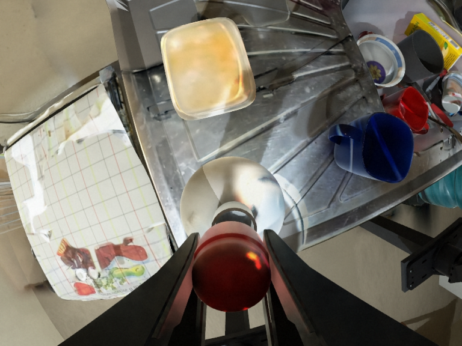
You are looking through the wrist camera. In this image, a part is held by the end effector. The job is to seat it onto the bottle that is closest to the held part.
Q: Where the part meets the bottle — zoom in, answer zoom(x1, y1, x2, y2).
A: zoom(130, 150, 290, 310)
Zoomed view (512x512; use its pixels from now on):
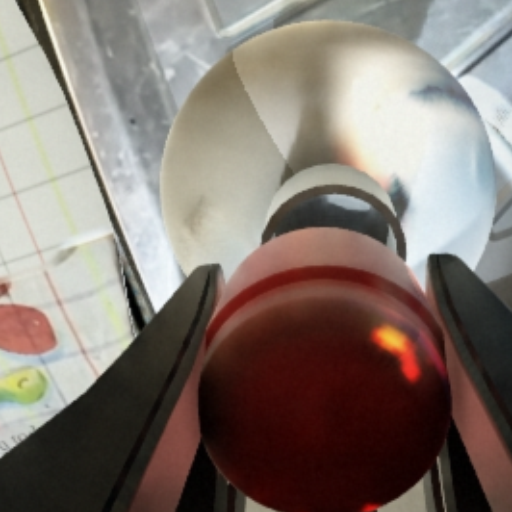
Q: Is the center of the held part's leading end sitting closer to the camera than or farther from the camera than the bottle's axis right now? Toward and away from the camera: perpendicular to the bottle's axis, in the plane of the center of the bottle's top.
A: farther
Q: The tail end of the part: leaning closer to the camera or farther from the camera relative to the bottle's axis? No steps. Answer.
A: closer
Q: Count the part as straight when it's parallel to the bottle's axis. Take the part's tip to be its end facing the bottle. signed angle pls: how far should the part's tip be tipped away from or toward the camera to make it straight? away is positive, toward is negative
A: -4.3°
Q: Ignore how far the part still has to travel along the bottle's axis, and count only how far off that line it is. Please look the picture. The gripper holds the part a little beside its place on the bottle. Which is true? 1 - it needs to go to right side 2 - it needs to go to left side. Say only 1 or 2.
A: 1
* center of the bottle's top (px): (333, 255)
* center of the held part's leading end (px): (323, 325)
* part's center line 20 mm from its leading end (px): (324, 383)
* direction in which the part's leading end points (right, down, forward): [-0.01, 0.01, 1.00]
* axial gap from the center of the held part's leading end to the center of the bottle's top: 15.0 mm
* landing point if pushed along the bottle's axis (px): (322, 287)
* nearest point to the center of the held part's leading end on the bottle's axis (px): (335, 290)
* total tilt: 4.3°
